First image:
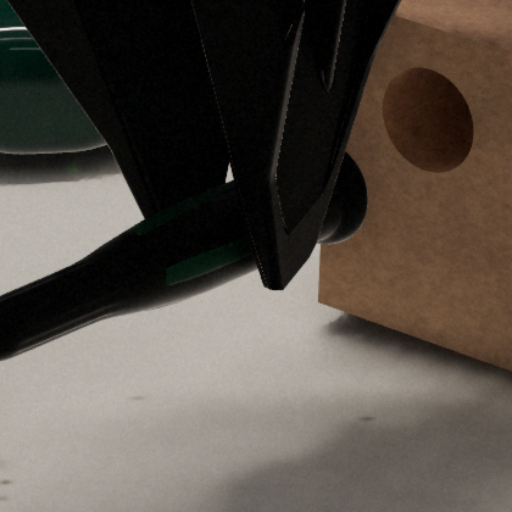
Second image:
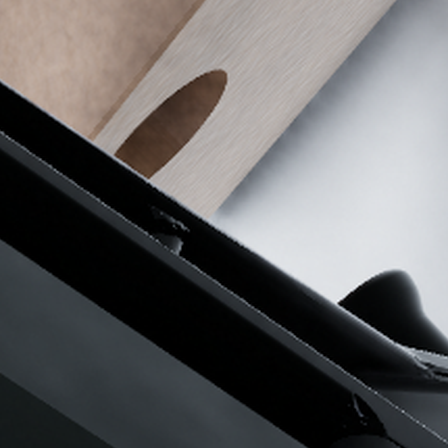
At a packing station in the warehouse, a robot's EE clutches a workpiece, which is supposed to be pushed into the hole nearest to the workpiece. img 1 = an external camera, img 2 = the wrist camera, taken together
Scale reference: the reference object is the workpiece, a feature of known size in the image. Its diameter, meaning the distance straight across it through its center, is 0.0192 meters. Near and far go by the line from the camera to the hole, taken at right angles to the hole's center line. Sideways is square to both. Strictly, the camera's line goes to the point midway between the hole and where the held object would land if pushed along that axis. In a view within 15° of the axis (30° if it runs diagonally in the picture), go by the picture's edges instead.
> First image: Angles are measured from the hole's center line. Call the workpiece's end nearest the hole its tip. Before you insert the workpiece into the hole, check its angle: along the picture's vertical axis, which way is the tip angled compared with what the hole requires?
Down
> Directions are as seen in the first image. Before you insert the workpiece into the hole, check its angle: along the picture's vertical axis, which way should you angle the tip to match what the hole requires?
Up
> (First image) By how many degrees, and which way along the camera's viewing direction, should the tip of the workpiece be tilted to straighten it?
3° toward the camera
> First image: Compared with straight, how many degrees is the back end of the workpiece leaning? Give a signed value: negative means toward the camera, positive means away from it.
-3°
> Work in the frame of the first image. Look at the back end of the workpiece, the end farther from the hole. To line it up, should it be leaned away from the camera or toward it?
Away
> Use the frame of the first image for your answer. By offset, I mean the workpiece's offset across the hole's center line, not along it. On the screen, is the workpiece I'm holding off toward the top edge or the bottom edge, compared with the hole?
bottom
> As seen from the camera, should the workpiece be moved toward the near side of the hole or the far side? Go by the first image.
near
